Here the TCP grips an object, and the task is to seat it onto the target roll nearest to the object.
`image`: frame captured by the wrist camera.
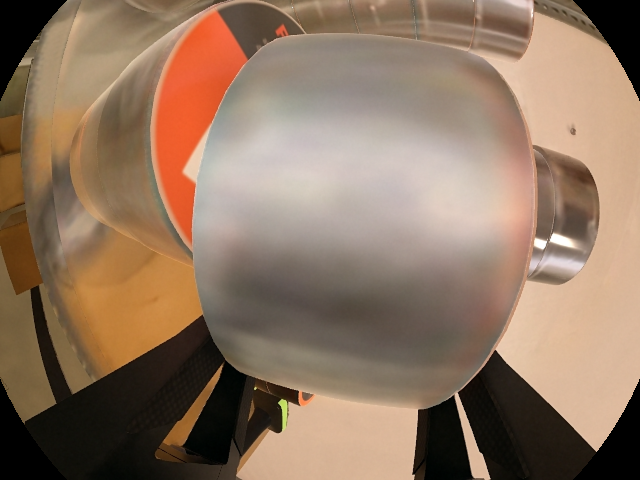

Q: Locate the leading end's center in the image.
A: (300, 209)
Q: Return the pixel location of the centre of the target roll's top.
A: (284, 138)
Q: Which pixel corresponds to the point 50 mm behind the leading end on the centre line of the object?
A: (425, 227)
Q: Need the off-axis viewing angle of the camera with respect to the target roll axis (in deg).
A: 59°
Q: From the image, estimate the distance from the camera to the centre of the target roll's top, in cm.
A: 10.9 cm
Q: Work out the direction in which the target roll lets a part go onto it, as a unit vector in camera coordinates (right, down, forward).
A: [-0.92, -0.17, 0.36]
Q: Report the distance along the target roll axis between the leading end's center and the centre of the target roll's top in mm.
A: 13.5 mm
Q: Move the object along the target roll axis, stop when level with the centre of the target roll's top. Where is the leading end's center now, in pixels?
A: (272, 205)
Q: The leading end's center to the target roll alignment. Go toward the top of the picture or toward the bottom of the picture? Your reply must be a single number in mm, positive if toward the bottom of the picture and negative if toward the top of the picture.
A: -29.8
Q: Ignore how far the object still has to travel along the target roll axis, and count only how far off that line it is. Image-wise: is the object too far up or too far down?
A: Too far down
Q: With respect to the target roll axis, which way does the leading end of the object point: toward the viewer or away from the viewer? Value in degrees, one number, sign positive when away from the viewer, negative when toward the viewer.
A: -10
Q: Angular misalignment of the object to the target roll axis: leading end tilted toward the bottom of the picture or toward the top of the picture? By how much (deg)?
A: up, 2°
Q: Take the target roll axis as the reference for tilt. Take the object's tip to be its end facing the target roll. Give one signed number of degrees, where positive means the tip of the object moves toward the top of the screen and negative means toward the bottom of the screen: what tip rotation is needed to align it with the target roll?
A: -2
